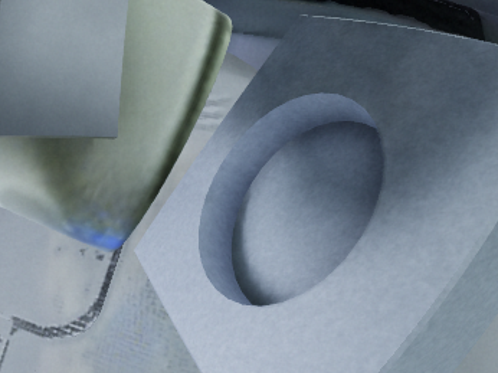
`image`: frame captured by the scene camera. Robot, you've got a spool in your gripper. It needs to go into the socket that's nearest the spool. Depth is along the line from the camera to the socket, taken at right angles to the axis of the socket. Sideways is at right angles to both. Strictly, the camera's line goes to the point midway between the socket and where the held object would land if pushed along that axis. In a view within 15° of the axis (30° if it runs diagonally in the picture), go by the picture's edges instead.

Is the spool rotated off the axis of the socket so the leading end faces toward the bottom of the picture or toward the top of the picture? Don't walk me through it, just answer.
up
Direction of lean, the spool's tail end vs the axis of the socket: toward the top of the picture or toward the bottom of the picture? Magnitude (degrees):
down, 6.3 degrees
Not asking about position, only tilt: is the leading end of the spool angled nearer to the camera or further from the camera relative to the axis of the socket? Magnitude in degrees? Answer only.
nearer, 14.2 degrees
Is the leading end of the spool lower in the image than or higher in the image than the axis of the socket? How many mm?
lower, 2.9 mm
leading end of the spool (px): (163, 132)
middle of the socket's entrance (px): (278, 190)
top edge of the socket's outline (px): (343, 95)
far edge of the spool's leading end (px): (153, 119)
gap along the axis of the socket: 26.8 mm
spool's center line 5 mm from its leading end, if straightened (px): (139, 116)
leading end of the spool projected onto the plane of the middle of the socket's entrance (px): (270, 202)
